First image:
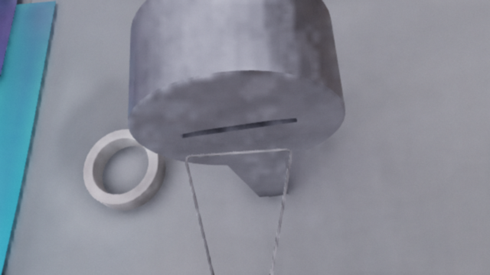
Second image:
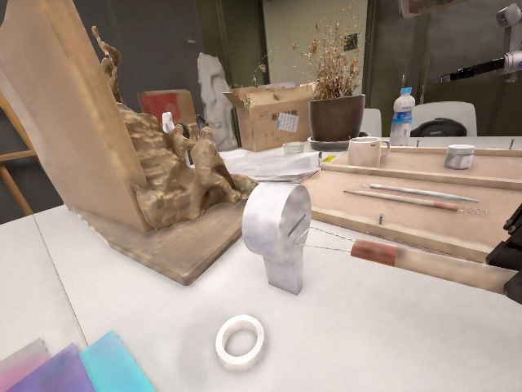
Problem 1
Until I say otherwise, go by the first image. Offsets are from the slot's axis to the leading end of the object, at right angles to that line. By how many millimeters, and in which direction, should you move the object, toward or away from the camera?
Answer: 9.7 mm toward the camera
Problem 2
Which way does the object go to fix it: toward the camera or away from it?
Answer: Toward the camera, 9.7 mm.
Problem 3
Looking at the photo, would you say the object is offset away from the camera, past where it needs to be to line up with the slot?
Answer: Yes
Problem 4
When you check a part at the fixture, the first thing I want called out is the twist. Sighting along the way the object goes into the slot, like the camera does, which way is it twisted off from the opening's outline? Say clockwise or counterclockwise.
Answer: clockwise
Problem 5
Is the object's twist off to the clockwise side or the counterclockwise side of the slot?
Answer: clockwise
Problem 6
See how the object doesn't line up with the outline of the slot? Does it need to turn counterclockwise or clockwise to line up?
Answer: counterclockwise
